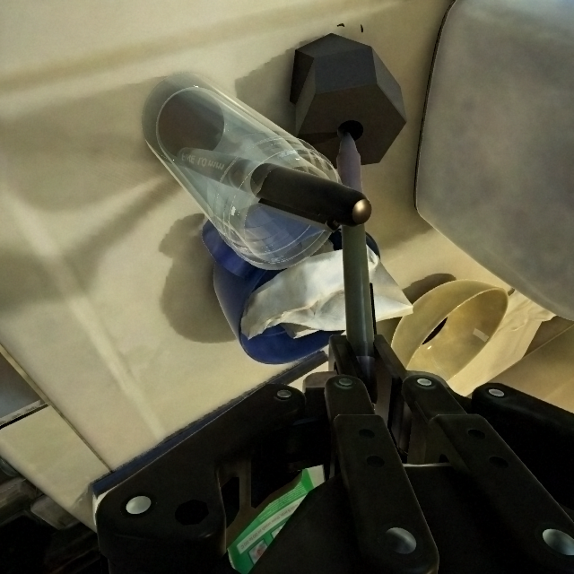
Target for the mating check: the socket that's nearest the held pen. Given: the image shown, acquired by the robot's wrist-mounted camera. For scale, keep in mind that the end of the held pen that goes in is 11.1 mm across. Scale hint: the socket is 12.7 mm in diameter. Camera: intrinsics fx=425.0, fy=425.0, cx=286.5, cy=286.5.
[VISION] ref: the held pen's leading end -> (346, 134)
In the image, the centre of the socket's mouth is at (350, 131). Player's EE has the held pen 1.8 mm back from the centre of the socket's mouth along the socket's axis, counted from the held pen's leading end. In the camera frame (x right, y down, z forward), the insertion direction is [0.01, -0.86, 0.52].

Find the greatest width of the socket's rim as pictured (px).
26 px

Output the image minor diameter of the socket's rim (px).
21 px

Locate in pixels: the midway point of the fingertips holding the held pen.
(354, 357)

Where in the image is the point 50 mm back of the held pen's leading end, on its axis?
(352, 216)

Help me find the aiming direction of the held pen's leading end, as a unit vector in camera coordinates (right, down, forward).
[0.02, -0.89, 0.46]

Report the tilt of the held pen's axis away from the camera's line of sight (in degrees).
43°

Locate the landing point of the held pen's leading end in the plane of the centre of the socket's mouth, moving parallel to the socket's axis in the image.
(346, 131)

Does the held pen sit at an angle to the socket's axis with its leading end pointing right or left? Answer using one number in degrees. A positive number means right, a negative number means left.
1

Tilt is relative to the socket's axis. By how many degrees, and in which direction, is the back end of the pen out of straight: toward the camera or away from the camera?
3°, away from the camera

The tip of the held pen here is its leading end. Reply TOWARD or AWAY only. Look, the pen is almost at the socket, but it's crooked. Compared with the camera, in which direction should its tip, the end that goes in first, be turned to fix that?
AWAY

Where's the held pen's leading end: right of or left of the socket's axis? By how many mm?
Left, 2 mm

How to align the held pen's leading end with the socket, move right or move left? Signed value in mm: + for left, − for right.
-2
